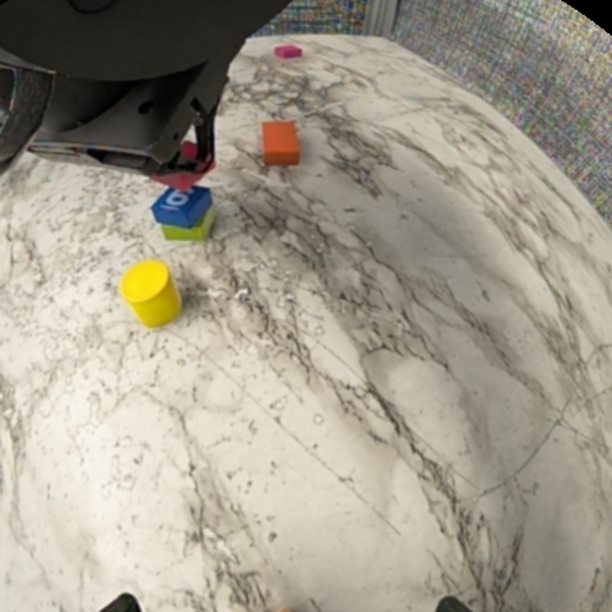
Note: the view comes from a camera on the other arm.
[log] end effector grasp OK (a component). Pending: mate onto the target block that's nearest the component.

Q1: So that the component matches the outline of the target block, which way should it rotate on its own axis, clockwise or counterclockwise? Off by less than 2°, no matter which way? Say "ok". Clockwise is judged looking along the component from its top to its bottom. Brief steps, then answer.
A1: Across its bottom, its midline runs from [165, 185] to [197, 160]
Matched to the target block, that would run from [168, 186] to [195, 159]
So it's rolled about 9° clockwise
So: counterclockwise

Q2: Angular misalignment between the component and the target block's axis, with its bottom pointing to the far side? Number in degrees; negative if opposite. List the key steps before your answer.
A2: If it were straight, the component would be seen about 57° from end-on
It's seen about 52° from end-on
Its top leans 57 - 52 = 5° to the near side, so its bottom points to the far side
So: 5

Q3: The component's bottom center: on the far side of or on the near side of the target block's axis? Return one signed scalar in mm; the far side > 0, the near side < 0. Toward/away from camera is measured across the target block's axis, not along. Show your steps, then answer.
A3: Bottom at [182, 172], target block at [179, 196]
Gap along the axis ≈ 20.2 mm
Pushed straight on, it lands at [188, 195]
Its miss has a component of 1.6 px to the near side
Scale that way ≈ 0.84 px/mm
Offset = 1.6 / 0.84 = 1.9 mm
So: -1.9
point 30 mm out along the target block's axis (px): [169, 161]
